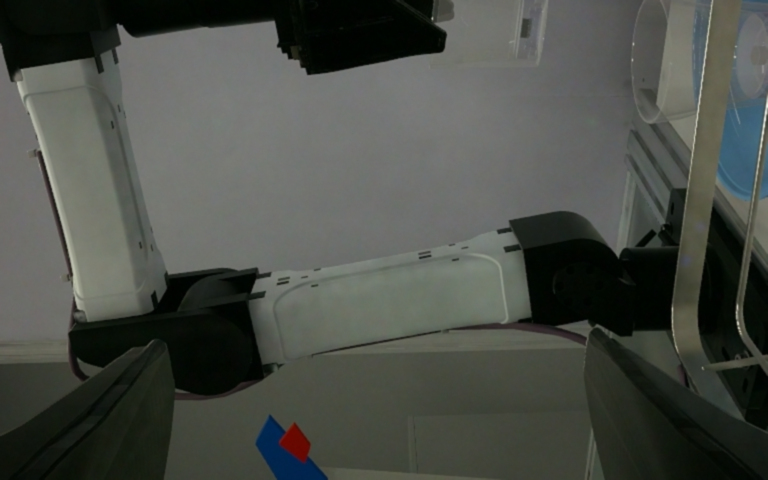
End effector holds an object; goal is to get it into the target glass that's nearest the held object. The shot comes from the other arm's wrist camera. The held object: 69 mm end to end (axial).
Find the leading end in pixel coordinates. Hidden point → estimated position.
[543, 29]
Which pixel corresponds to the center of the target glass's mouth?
[649, 59]
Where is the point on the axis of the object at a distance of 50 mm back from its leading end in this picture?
[463, 22]
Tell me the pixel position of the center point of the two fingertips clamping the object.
[446, 10]
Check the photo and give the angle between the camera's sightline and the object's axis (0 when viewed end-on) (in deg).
87°
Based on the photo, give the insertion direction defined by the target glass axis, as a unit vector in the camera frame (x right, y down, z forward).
[1.00, -0.03, 0.00]
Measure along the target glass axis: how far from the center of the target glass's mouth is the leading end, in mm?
68.0 mm
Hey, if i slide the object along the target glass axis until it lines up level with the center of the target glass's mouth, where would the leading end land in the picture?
[650, 26]
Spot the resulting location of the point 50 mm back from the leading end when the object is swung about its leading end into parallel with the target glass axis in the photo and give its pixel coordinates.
[463, 32]
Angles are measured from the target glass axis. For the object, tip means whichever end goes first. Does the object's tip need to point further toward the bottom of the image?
No
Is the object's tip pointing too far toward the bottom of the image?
Yes
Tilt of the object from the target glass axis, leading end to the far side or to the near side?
near side
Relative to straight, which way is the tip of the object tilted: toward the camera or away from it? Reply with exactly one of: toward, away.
toward
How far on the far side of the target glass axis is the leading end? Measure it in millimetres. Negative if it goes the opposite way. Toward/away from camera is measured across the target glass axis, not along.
-0.1
